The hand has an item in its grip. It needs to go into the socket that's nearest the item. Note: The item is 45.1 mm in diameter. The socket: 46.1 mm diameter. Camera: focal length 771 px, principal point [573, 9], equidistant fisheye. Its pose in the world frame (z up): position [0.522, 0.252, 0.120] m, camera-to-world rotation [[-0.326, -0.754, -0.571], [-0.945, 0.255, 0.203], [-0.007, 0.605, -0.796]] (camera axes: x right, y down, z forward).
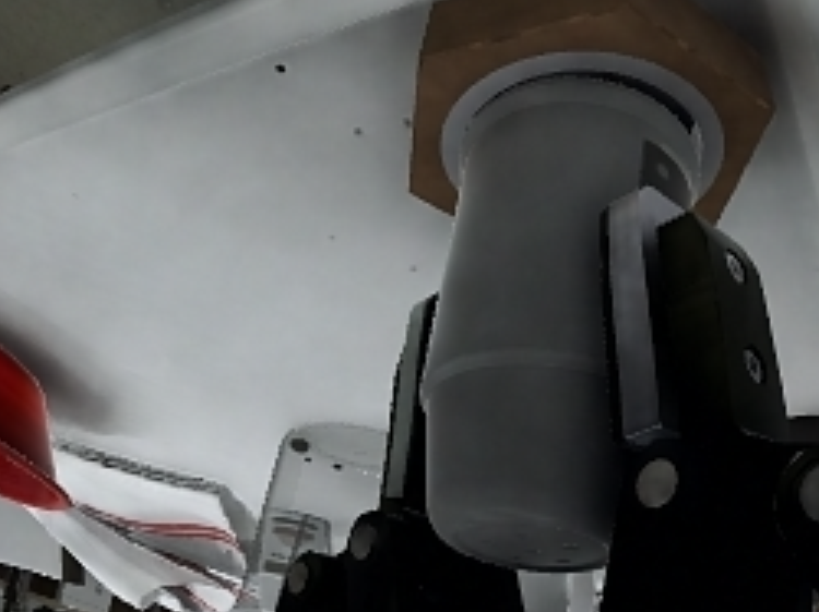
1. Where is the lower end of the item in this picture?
[579, 170]
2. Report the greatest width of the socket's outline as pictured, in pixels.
240 px
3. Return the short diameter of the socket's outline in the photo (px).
159 px
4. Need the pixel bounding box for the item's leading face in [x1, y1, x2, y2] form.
[461, 74, 699, 248]
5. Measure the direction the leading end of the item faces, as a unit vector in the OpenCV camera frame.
[0.09, -0.52, 0.85]
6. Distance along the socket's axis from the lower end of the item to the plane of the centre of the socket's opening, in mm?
3.7 mm
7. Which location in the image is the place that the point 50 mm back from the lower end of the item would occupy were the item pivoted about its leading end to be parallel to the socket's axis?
[578, 419]
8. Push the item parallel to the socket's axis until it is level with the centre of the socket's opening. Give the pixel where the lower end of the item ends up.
[579, 156]
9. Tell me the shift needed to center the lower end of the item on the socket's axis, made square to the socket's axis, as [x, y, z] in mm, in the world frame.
[-1.1, -0.3, 0.0]
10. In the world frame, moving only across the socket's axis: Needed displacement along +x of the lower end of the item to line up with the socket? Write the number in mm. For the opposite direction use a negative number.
-1.1
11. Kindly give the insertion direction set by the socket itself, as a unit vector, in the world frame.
[0.00, 0.00, -1.00]
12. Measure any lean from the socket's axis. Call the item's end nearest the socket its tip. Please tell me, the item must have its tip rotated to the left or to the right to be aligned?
To the left.
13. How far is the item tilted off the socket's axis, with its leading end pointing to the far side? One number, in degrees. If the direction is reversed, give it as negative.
6
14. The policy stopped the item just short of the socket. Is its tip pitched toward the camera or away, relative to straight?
Its tip is pitched away from the camera.
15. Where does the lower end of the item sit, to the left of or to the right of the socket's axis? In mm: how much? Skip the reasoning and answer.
Left, 0.6 mm
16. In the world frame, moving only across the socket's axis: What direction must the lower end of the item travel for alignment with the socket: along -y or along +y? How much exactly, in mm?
-y, 0.3 mm
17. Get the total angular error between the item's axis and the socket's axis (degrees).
7 degrees
